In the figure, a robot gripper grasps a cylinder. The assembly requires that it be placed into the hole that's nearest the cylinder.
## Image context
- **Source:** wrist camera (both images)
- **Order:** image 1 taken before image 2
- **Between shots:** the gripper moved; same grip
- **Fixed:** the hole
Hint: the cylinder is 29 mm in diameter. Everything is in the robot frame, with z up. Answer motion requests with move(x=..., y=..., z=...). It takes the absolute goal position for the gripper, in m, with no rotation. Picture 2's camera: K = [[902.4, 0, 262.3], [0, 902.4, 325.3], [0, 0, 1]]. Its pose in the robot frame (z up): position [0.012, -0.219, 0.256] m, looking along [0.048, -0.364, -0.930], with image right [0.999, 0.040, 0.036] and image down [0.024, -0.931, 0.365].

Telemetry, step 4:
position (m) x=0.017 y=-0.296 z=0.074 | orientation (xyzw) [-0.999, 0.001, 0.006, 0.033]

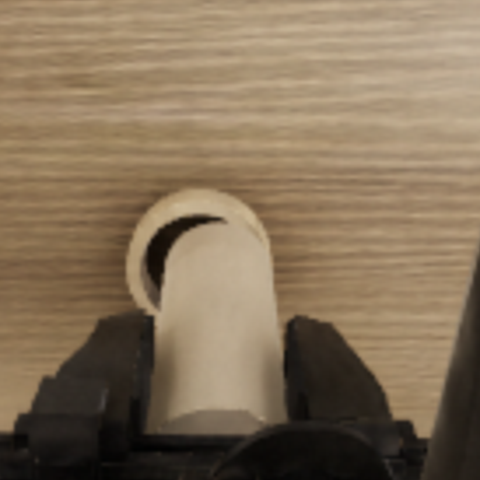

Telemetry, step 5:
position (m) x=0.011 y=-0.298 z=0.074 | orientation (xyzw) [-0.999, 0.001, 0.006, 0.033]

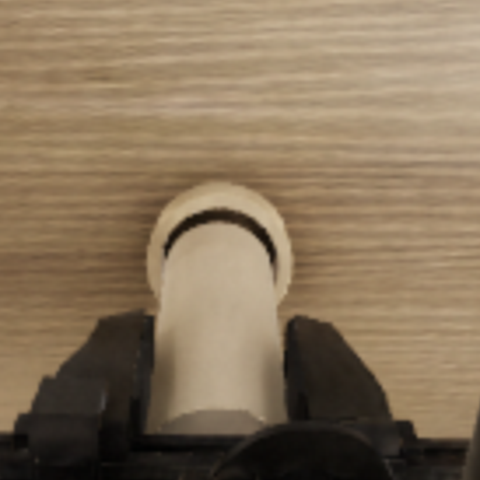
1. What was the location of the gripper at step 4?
x=0.017 y=-0.296 z=0.074
